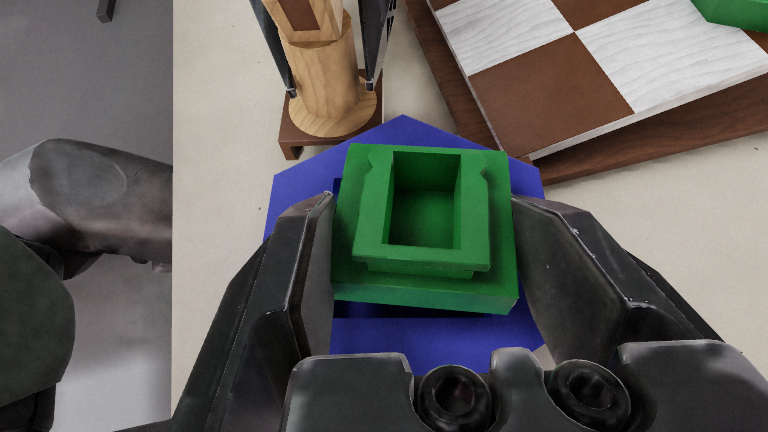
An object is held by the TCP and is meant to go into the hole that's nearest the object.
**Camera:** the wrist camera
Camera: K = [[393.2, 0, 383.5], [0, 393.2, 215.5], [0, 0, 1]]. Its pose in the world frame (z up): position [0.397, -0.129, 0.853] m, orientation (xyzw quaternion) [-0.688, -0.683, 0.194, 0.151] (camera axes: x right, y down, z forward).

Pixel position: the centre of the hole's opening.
[404, 240]
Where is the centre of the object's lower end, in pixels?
[421, 230]
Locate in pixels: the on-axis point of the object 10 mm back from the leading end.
[422, 210]
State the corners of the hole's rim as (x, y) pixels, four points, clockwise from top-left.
[333, 177], [475, 174], [492, 317], [322, 318]
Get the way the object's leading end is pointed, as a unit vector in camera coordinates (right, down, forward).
[0.04, 0.54, 0.84]
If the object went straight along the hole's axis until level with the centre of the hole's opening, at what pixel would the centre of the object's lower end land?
[420, 240]
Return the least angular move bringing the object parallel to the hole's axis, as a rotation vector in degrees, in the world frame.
[1, 4, 0]
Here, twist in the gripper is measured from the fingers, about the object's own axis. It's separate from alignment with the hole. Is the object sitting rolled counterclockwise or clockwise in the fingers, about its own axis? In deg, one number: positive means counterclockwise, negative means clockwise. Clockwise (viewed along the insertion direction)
-8
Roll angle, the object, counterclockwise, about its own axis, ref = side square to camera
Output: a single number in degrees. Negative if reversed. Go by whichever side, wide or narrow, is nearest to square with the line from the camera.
1
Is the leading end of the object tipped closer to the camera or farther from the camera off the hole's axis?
closer
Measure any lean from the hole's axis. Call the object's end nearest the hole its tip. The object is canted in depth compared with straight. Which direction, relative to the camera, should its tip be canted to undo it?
Away from the camera
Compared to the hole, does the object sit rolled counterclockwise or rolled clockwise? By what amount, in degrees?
5° clockwise
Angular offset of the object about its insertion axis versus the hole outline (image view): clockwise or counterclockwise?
clockwise
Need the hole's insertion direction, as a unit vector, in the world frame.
[0.00, 0.00, -1.00]
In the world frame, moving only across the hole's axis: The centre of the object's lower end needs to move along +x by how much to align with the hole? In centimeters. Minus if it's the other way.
0.00
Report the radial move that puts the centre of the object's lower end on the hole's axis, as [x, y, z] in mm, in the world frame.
[0.0, -4.7, 0.0]
